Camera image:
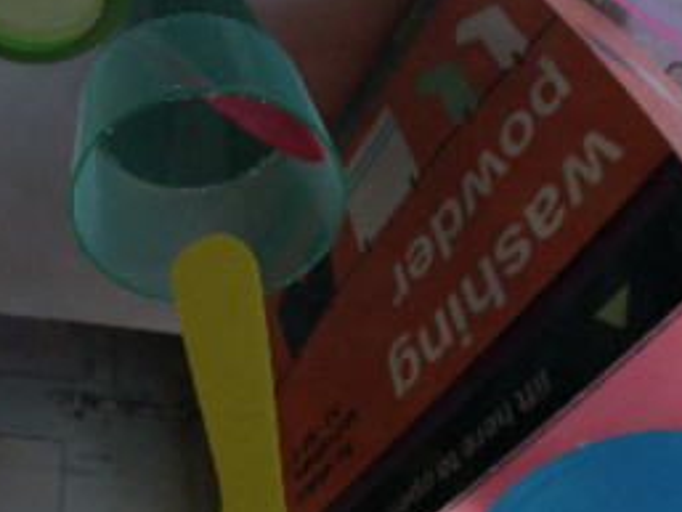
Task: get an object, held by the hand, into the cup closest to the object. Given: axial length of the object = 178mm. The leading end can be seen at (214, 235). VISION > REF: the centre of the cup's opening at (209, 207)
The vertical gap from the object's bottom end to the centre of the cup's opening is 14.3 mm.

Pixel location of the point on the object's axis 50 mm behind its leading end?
(233, 365)
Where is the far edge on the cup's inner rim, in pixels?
(223, 301)
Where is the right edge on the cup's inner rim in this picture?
(341, 192)
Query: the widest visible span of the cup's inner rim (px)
268 px
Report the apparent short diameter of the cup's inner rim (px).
207 px
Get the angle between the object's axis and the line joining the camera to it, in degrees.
43°
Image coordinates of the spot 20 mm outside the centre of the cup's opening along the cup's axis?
(215, 248)
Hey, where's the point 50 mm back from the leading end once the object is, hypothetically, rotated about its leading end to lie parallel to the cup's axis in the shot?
(232, 357)
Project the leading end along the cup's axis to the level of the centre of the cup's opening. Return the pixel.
(209, 207)
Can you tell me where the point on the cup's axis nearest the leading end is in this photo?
(213, 236)
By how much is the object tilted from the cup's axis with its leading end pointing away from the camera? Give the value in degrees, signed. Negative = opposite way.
-4
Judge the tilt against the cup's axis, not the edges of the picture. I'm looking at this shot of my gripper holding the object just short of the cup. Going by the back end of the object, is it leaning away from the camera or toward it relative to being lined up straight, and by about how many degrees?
Away from the camera, 4°
